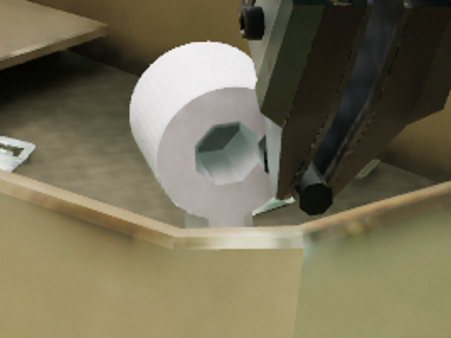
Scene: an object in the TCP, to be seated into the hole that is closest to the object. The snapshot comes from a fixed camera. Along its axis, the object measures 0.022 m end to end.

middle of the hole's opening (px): (227, 153)
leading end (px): (283, 148)
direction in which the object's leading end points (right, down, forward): [-0.24, -0.37, 0.90]
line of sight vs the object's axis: 27 degrees
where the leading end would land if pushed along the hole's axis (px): (276, 138)
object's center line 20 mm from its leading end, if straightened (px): (316, 199)
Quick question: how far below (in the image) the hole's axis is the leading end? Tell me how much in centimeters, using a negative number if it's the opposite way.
-0.17
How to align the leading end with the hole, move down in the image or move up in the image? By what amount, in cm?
down, 0.17 cm
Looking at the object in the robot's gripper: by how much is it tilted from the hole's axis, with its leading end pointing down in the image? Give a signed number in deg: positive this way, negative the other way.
2
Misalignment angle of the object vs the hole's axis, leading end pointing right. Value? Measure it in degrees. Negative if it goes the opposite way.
1
